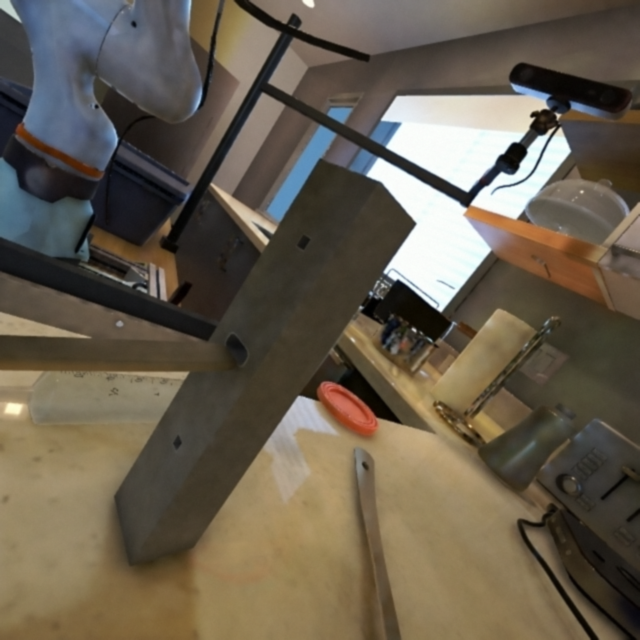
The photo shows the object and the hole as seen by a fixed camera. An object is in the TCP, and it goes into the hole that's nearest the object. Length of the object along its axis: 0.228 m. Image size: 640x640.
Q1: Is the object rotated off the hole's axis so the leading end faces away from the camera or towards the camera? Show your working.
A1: If it were straight, the object would be seen about 53° from end-on
It's seen about 57° from end-on
Its rear end leans 57 - 53 = 4° away from the camera, so its leading end points towards the camera
Final answer: Towards

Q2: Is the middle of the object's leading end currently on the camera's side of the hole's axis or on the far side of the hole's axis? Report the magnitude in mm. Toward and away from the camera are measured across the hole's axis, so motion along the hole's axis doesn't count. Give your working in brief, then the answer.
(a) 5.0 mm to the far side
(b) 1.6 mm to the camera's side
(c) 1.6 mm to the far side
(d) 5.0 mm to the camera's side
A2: Leading end at (231, 357), hole at (236, 349)
Gap along the axis ≈ 0.2 mm
Pushed straight in, it lands at (231, 357)
Its miss has a component of 2.3 px away from the camera
Scale that way ≈ 1.48 px/mm
Offset = 2.3 / 1.48 = 1.6 mm
Final answer: c

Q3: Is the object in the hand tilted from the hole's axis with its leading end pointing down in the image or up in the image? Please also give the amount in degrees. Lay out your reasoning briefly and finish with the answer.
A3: Leading end at (231, 357)
50 mm back along its center line: (90, 354)
If it were straight, that would be at (98, 330)
The difference has a component of 25.4 px down in the image
At about 3.34 px/mm, that's 25.4 / 3.34 = 7.6 mm
Its rear end leans asin(7.6 / 50) = 9° that way, so its leading end points up in the image
Final answer: 9° up

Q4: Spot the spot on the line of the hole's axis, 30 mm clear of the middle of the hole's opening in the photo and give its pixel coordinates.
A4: (167, 333)

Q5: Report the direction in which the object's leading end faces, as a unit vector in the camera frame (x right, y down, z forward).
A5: [0.68, 0.10, 0.73]
